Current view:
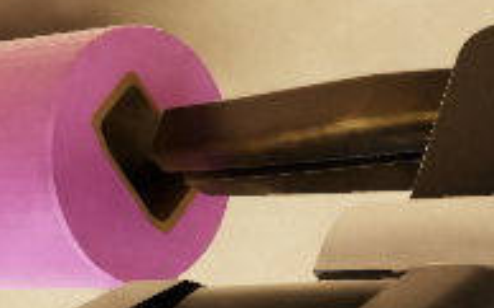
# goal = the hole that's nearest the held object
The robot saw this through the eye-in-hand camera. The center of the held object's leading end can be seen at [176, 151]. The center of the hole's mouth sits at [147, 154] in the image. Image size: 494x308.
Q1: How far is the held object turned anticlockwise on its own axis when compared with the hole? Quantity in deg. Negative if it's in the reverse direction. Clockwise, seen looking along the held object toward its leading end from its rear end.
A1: 19
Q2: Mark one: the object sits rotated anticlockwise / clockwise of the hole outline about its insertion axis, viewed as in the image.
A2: anticlockwise
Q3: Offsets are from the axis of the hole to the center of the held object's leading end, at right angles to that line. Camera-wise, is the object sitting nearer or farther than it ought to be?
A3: farther
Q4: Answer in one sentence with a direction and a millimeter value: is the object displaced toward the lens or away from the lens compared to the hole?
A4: It is displaced 2.3 mm away from the lens.
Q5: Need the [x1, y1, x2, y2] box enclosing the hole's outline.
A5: [100, 84, 194, 221]
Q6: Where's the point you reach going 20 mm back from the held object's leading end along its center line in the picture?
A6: [319, 144]
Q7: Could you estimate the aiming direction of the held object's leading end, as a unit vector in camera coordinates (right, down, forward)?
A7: [-0.79, 0.12, 0.60]
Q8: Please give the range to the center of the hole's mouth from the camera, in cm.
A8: 18.5 cm
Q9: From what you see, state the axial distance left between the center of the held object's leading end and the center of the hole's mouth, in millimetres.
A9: 2.1 mm
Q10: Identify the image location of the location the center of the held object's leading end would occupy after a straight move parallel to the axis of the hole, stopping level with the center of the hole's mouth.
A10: [162, 152]
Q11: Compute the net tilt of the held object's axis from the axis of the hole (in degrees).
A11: 1°
